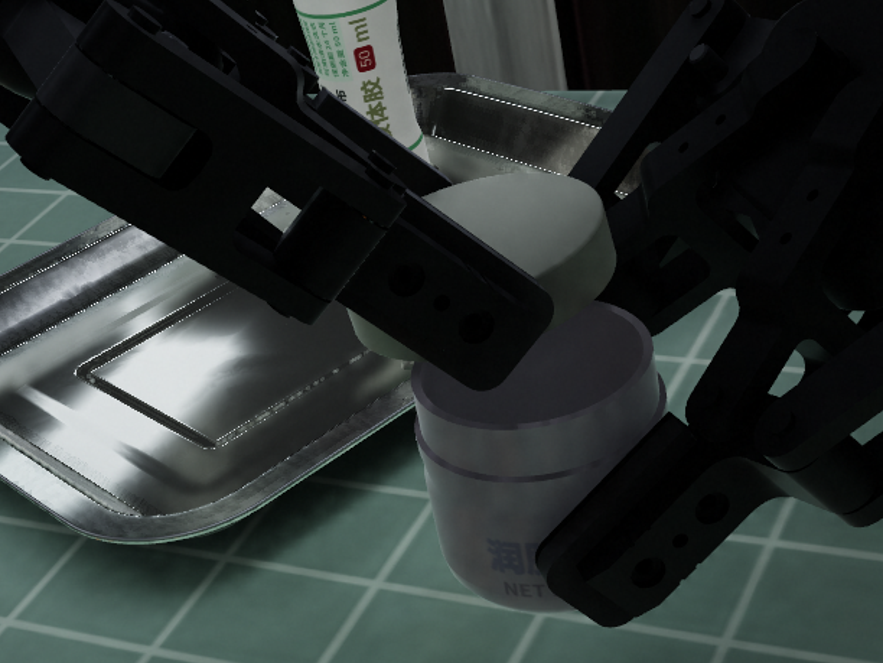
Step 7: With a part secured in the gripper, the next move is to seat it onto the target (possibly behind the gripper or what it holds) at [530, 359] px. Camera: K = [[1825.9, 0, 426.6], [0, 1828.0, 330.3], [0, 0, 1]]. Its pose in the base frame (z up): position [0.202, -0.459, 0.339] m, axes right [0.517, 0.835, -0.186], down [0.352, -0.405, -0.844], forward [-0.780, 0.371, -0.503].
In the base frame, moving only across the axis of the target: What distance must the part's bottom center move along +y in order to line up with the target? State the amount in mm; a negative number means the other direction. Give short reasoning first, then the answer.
Move right ≈ 6.1 mm, along [0.47, 0.88, 0.00]
Move farther from the camera ≈ -21.9 mm, along [-0.88, 0.47, 0.00]
y: 6.1 × 0.88 + -21.9 × 0.47 = -4.9 mm
So: -4.9

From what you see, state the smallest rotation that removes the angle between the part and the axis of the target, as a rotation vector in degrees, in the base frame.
[-3, 5, 0]

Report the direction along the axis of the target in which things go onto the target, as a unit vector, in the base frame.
[0.00, 0.00, -1.00]

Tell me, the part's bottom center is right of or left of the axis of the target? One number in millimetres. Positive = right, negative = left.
-6.1

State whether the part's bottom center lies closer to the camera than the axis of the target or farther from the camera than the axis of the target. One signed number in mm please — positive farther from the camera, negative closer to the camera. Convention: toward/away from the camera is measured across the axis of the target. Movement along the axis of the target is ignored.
21.9

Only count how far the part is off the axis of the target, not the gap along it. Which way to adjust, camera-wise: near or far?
Near.

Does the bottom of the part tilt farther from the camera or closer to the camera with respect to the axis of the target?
closer

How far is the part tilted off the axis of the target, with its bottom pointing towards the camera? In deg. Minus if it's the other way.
3
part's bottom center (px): [483, 288]
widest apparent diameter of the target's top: 245 px
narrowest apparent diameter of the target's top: 128 px
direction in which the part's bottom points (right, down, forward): [0.28, 0.84, 0.46]
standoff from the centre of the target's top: 4.3 mm
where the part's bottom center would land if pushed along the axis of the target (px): [487, 307]
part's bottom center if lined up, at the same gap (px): [526, 339]
